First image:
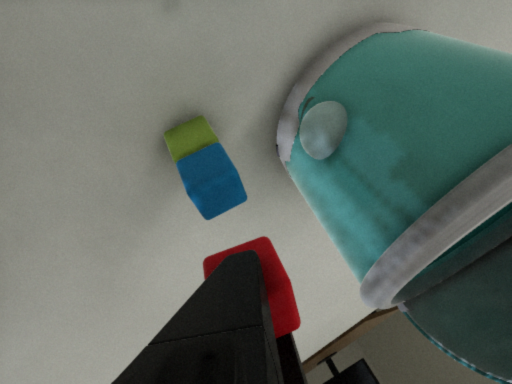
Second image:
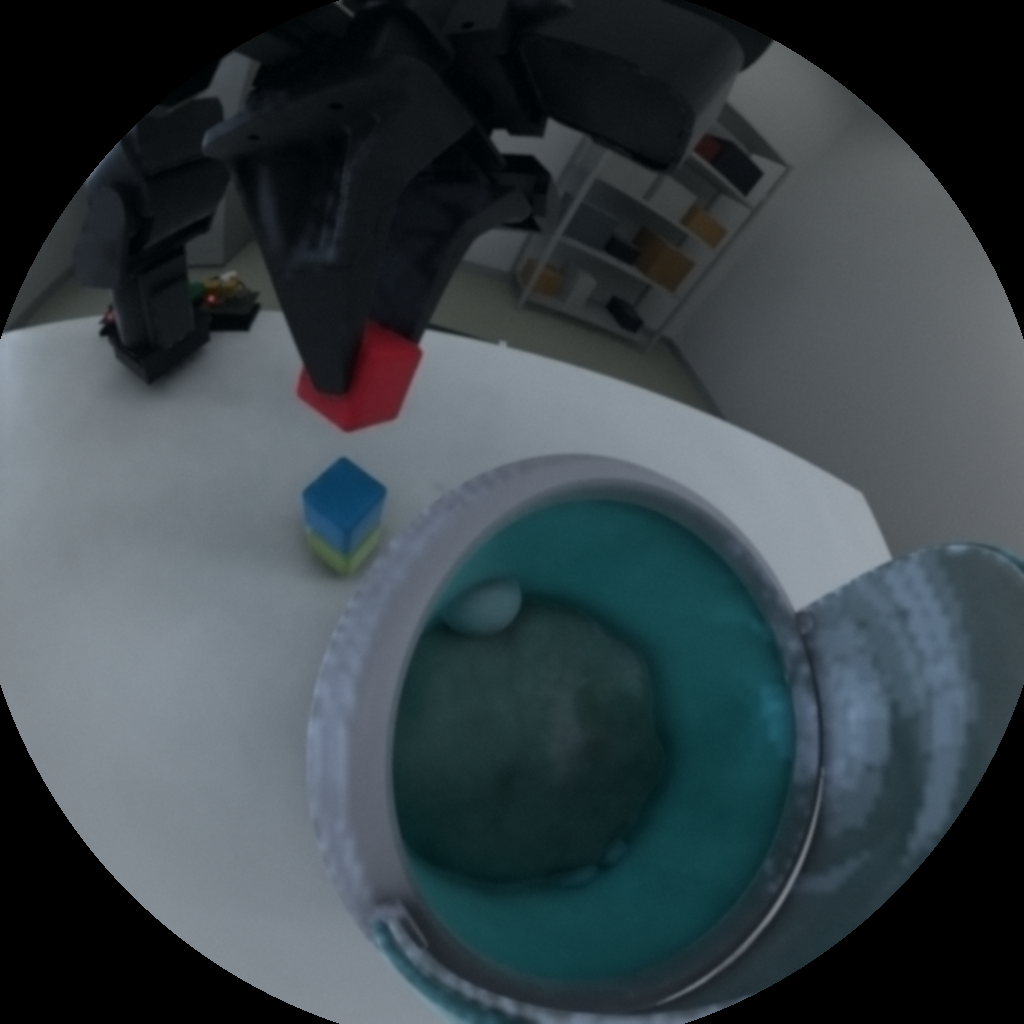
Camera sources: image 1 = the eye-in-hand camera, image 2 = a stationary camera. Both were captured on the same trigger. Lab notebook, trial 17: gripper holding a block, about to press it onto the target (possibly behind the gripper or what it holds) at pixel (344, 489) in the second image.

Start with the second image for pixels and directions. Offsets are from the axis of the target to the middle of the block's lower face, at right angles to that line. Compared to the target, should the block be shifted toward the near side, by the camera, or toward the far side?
Toward the near side, 4 mm.
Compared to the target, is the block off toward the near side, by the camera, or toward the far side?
Toward the far side, 4 mm.
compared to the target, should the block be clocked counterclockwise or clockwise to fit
counterclockwise
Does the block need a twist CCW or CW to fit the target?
It needs a 6° twist CCW.
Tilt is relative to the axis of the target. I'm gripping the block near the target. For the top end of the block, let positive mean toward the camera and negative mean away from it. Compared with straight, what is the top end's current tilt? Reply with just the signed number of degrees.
-20
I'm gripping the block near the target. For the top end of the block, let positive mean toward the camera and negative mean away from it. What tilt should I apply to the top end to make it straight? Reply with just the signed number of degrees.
20
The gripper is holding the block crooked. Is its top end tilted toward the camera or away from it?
away
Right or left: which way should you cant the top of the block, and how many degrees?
Left, 10 degrees
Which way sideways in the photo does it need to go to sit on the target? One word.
right
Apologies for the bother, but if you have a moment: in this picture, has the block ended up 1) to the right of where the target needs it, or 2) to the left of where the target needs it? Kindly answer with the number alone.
2
